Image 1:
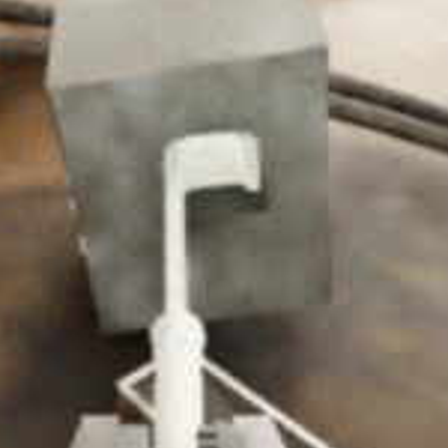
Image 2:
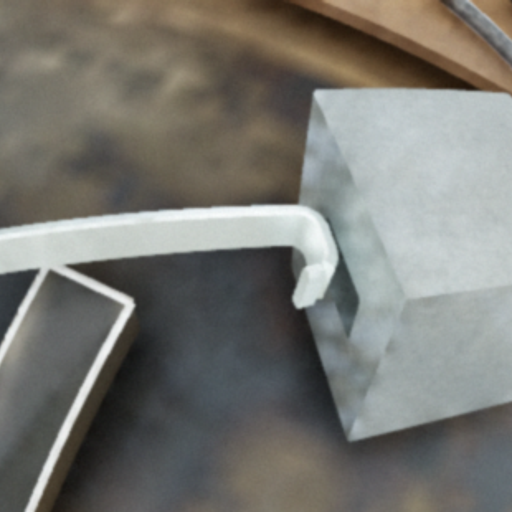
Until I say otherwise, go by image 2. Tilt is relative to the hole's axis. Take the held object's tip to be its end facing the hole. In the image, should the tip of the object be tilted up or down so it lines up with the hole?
up
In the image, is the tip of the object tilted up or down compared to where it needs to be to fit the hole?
down
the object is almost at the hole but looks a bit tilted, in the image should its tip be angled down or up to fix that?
its tip should be angled up.
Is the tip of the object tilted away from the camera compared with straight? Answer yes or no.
yes
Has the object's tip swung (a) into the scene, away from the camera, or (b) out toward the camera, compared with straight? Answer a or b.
a
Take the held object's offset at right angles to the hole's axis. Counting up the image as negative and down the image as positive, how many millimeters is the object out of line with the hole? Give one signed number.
-4 mm
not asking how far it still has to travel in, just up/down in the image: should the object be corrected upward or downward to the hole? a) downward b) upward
a
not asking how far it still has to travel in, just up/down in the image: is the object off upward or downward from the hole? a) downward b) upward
b
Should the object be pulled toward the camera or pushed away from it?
pushed
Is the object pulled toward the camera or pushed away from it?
pulled
